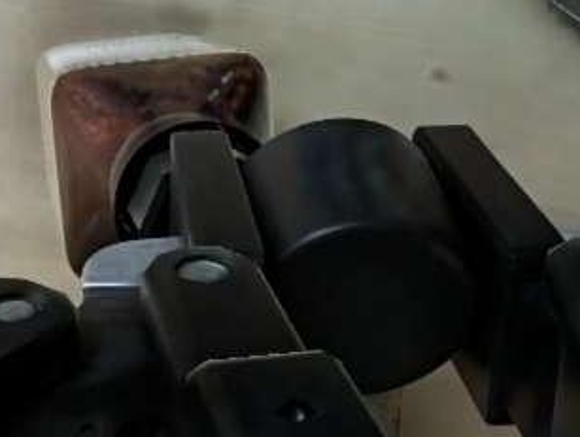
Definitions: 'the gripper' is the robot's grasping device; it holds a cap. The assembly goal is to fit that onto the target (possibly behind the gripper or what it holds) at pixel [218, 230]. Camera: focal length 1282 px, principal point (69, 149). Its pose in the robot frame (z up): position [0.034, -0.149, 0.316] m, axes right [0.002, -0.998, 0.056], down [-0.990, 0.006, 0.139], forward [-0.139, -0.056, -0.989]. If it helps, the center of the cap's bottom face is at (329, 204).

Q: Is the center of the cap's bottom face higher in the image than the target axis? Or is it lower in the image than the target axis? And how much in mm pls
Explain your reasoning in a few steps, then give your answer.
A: Leading end at (329, 204), target at (218, 230)
Gap along the axis ≈ 14.7 mm
Pushed straight on, it lands at (301, 184)
Its miss has a component of 44.5 px up in the image
Scale that way ≈ 7.28 px/mm
Offset = 44.5 / 7.28 = 6.1 mm
=> 6.1 mm higher

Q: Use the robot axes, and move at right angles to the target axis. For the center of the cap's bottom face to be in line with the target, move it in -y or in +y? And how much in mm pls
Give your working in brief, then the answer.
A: Move right ≈ -11.2 mm, along [0.00, -1.00, 0.00]
Move down in the image ≈ 6.1 mm, along [-1.00, 0.00, 0.00]
y: -11.2 × -1.0 + 6.1 × 0.0 = 11.2 mm
=> 11.2 mm +y

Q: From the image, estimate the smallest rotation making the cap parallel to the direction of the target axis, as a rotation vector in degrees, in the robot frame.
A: [1, 28, 0]

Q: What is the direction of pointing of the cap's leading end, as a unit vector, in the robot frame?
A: [0.47, -0.02, -0.88]

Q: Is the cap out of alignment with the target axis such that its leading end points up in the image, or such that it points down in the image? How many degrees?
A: 28° up

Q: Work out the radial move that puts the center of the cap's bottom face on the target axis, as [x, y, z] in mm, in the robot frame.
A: [-6.1, 11.2, 0.0]

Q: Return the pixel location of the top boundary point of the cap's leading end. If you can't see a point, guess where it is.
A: (343, 117)

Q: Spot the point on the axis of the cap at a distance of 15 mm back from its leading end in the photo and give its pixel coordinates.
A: (354, 285)

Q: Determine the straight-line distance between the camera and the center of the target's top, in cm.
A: 17.5 cm
